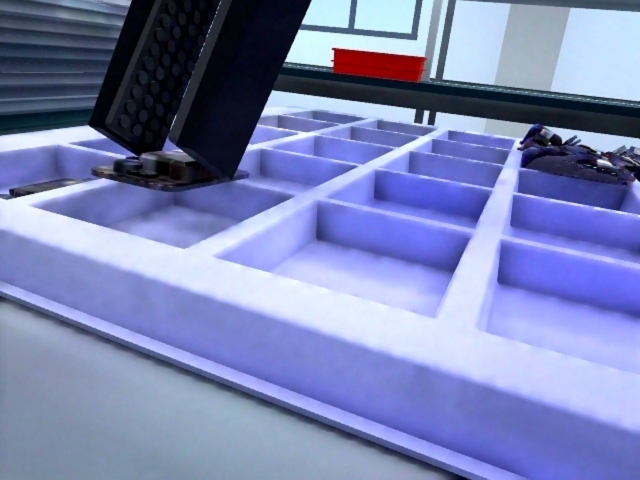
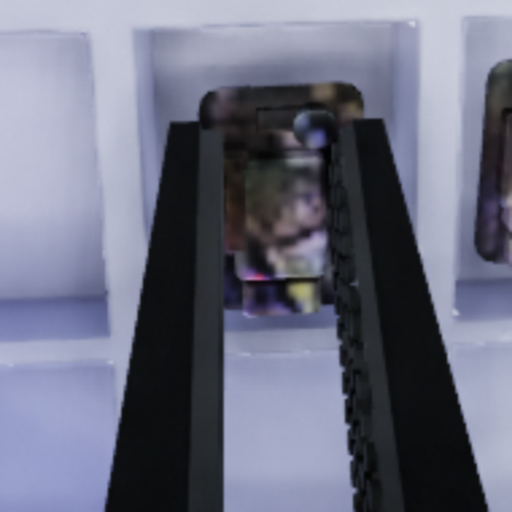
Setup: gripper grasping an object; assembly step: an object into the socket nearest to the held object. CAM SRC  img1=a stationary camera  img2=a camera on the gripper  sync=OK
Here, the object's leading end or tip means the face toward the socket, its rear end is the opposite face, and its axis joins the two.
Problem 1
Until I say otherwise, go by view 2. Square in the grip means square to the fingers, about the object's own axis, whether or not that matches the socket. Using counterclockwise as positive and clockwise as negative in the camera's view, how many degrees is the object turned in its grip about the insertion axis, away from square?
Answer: +2°

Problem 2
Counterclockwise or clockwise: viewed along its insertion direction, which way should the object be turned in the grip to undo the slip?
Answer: It should be turned clockwise in the grip.

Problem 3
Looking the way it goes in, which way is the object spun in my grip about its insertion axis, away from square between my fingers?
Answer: Counterclockwise

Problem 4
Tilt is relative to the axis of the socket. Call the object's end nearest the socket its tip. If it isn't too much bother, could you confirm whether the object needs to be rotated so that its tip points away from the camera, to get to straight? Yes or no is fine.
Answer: Yes
